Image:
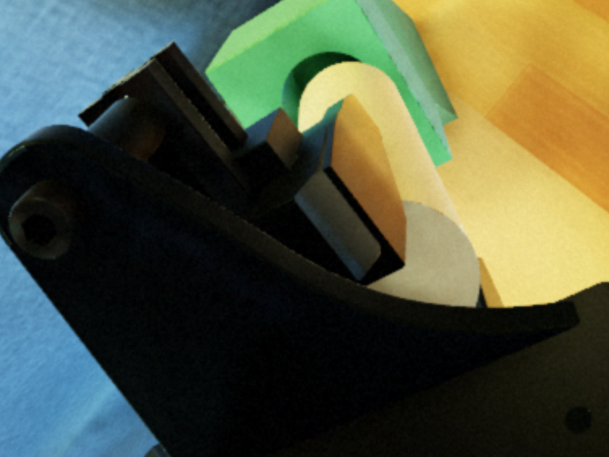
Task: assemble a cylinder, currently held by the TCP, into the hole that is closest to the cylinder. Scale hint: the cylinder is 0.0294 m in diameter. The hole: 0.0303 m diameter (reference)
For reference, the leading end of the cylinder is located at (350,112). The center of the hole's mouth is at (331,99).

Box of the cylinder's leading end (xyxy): [299, 62, 402, 160]
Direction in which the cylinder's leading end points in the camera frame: [-0.01, -0.29, 0.96]

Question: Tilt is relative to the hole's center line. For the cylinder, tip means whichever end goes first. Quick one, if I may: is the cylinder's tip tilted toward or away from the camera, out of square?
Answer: Away

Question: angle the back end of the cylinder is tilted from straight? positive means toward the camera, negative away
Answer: +5.0°

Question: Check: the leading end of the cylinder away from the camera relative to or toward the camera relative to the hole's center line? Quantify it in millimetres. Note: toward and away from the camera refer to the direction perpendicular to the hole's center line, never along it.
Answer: Toward, 1 mm
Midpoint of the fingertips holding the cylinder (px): (380,201)
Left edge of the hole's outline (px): (281,96)
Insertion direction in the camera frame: [0.06, -0.37, 0.93]

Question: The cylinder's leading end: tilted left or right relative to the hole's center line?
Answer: Left

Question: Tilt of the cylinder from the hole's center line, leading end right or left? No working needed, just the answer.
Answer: Left
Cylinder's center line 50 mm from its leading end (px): (364,183)
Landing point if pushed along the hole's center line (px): (351,97)
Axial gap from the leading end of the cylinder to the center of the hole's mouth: 12 mm
